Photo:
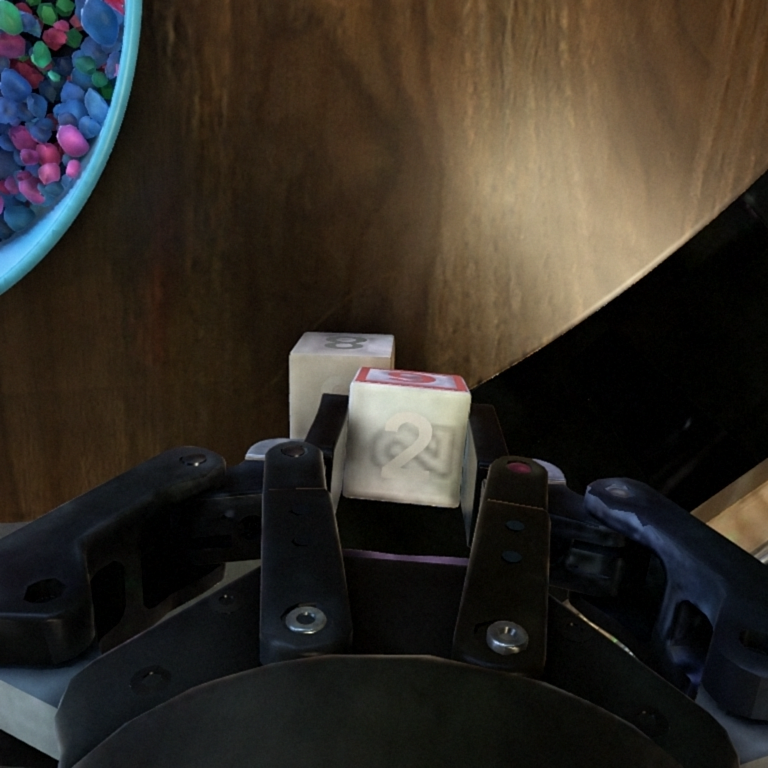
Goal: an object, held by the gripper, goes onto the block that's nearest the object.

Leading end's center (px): (406, 422)
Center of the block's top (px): (339, 404)
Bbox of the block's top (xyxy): [288, 352, 391, 453]
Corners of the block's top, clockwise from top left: (288, 352), (391, 356), (389, 453), (289, 449)
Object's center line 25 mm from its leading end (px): (405, 441)
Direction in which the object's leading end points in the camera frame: [0.04, -0.15, 0.99]
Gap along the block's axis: 4.0 mm

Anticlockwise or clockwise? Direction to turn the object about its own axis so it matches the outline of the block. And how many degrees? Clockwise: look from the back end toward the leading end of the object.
Anticlockwise, 4 degrees

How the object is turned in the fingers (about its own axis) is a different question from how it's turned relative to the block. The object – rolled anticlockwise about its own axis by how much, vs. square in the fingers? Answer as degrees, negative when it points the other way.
-1

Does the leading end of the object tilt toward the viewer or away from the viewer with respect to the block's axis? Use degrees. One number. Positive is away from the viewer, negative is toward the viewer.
8

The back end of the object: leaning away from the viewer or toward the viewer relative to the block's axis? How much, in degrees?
Toward, 8 degrees
